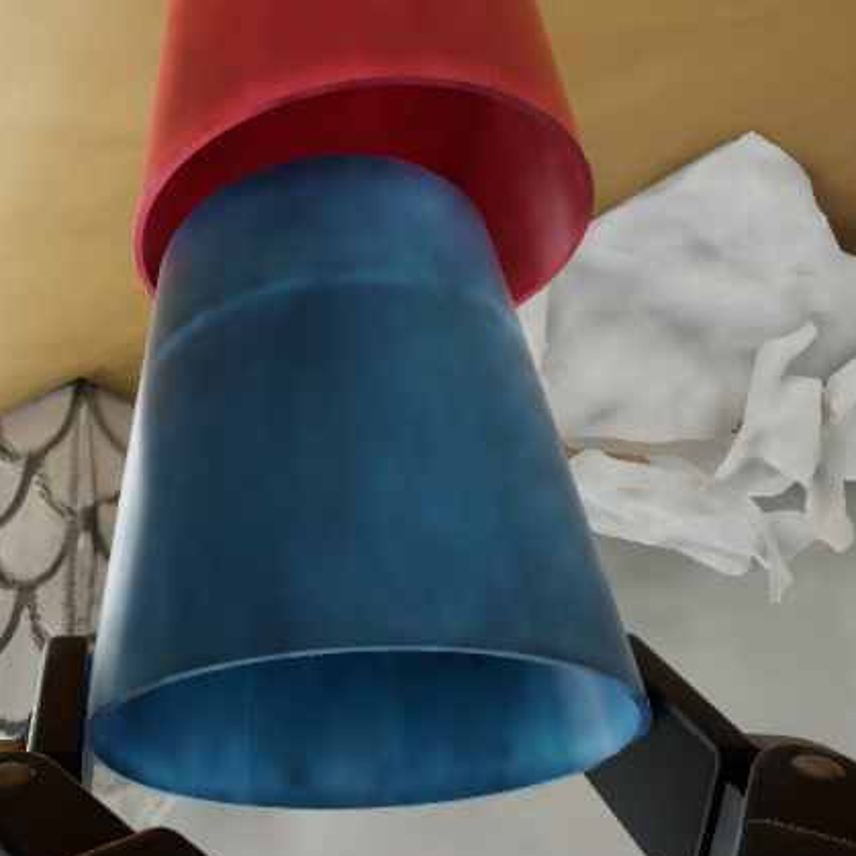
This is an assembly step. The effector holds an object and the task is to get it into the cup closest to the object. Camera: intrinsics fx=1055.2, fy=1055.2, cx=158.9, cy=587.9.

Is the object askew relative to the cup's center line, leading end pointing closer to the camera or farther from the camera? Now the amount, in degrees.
7° farther
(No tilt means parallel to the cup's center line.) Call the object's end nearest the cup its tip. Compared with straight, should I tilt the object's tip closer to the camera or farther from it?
Closer to the camera.
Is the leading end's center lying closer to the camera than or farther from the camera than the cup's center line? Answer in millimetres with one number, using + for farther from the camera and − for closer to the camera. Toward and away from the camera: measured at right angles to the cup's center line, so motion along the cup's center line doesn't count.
+1
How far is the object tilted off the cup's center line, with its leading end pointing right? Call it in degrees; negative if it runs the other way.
-1
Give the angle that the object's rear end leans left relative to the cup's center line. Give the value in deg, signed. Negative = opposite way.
-1
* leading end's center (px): [321, 280]
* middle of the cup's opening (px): [355, 247]
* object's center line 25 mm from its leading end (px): [330, 400]
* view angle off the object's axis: 49°
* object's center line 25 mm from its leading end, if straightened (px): [328, 409]
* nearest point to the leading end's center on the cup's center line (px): [357, 271]
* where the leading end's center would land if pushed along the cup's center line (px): [320, 256]
